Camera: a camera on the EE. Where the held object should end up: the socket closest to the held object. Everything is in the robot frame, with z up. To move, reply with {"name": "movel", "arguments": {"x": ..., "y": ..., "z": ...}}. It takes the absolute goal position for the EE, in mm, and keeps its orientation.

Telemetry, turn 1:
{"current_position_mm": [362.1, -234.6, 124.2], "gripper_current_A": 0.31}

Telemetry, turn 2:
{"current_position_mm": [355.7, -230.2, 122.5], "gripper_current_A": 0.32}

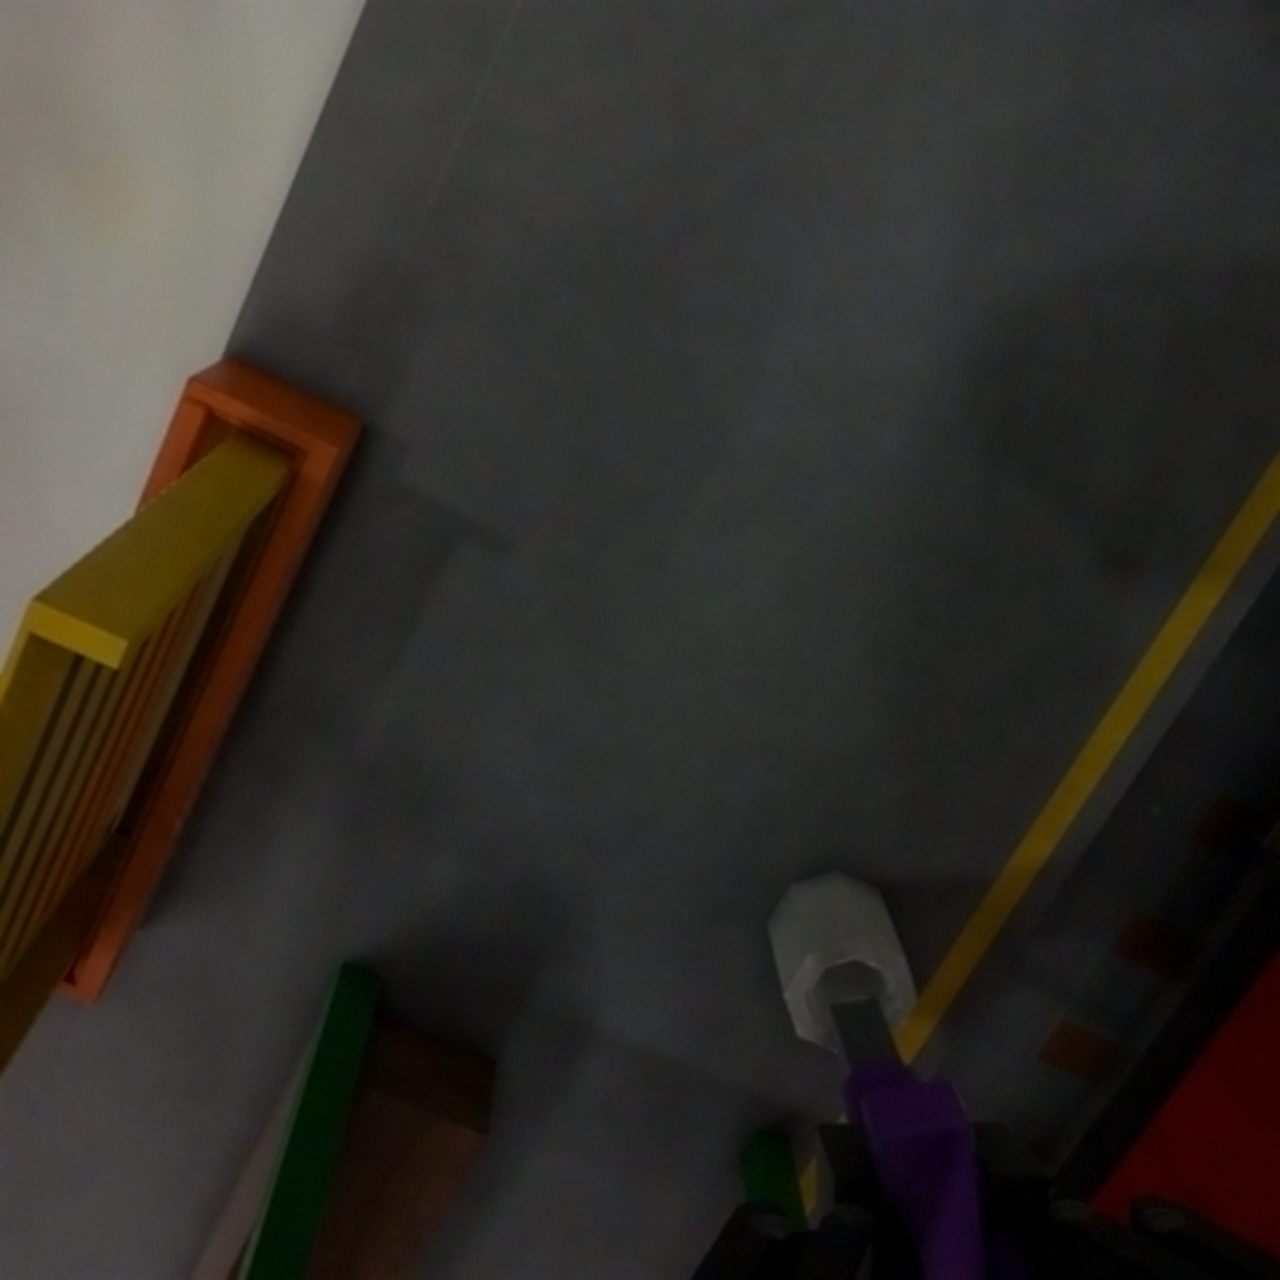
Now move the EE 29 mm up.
{"name": "movel", "arguments": {"x": 355.7, "y": -230.2, "z": 151.5}}
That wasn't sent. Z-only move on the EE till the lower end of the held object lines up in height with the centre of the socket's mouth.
{"name": "movel", "arguments": {"x": 355.7, "y": -230.2, "z": 111.7}}
